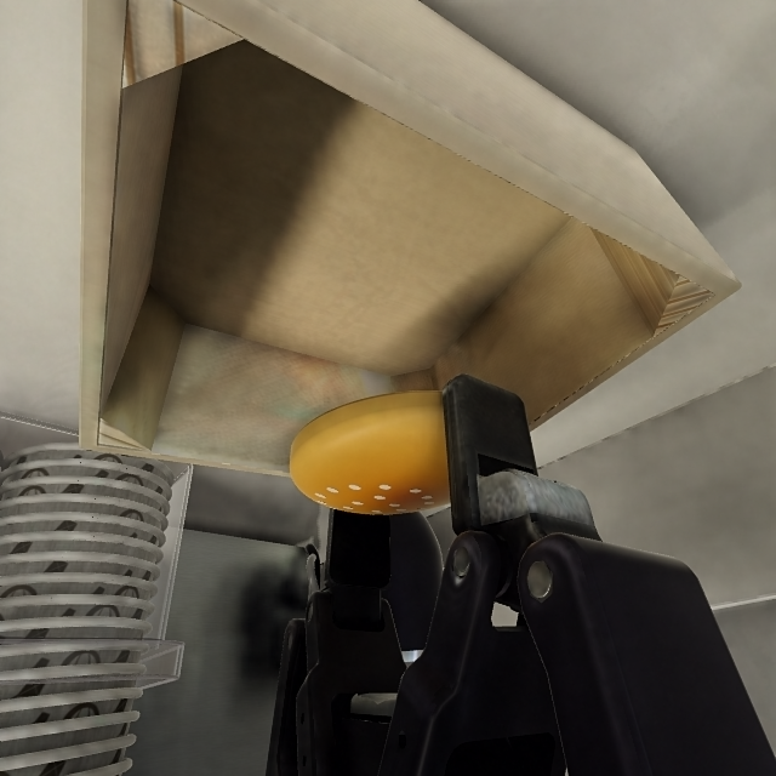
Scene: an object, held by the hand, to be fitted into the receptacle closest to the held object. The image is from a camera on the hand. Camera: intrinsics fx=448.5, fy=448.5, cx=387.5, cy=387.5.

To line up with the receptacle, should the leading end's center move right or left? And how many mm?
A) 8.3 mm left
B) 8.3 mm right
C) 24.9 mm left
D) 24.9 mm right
A
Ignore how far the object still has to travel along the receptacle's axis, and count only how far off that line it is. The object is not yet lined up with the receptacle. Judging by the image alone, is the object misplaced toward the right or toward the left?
Toward the right
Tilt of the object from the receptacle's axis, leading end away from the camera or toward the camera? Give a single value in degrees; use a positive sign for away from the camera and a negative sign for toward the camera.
-4
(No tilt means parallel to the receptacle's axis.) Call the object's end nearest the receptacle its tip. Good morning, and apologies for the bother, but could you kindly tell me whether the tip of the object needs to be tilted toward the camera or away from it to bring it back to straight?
Away
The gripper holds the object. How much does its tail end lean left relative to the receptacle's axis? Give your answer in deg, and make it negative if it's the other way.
-1
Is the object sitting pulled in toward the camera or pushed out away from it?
Pushed out away from the camera, 27.2 mm.
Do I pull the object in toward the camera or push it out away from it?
Pull it in toward the camera, 27.2 mm.
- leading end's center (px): (401, 443)
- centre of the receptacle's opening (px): (366, 379)
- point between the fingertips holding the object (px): (407, 428)
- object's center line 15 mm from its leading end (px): (407, 489)
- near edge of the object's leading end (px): (399, 388)
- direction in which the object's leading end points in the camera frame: [-0.10, -0.85, 0.51]
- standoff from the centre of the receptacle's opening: 6.0 mm
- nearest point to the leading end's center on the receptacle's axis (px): (367, 397)
